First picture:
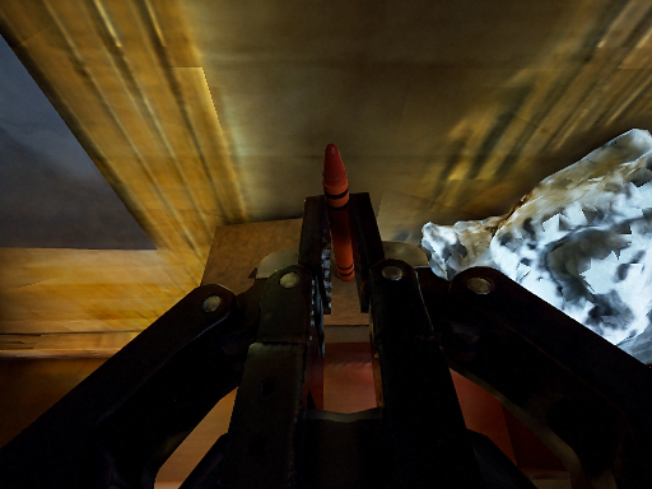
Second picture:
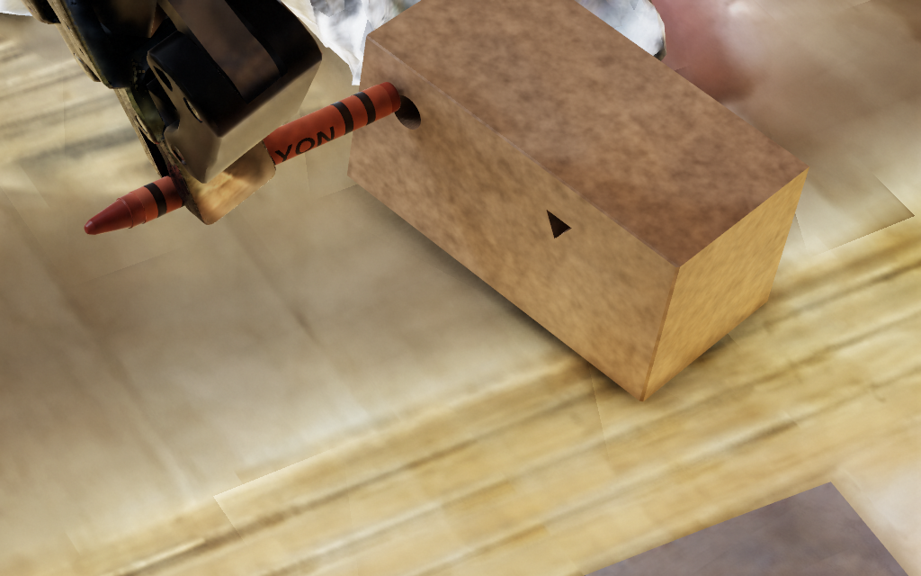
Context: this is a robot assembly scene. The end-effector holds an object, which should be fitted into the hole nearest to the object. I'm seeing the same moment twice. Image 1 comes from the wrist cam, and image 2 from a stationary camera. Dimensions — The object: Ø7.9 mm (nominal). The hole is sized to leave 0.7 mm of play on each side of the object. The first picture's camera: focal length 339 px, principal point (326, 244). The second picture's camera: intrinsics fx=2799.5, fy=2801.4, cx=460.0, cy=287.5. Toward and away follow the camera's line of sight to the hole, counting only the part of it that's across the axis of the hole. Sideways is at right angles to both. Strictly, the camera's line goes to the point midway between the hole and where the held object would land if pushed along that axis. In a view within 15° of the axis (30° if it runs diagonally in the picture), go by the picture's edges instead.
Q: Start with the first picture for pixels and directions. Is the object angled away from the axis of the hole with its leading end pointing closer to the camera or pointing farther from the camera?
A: Farther

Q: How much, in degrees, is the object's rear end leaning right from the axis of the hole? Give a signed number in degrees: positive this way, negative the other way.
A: +9

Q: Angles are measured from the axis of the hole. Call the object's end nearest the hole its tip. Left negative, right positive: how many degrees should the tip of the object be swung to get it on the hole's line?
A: 9°

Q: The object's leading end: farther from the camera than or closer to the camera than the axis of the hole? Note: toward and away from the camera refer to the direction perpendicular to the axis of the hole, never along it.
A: Closer

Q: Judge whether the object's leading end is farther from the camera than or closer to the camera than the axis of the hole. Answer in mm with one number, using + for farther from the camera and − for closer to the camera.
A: -5.3

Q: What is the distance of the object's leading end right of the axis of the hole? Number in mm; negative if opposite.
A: +1.1
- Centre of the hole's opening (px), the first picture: (340, 270)
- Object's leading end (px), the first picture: (346, 275)
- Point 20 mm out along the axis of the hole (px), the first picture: (330, 251)
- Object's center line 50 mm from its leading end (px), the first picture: (339, 218)
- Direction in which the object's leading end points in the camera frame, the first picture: [0.10, 0.50, 0.86]
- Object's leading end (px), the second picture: (392, 95)
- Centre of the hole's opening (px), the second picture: (406, 112)
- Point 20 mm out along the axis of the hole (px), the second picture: (349, 150)
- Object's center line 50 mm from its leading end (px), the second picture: (219, 171)
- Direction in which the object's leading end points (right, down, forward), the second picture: [0.79, -0.39, 0.47]
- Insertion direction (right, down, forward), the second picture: [0.67, -0.49, 0.55]
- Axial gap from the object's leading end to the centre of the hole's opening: 1.8 mm
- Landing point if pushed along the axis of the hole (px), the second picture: (397, 92)
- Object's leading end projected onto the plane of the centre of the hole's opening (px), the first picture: (347, 277)
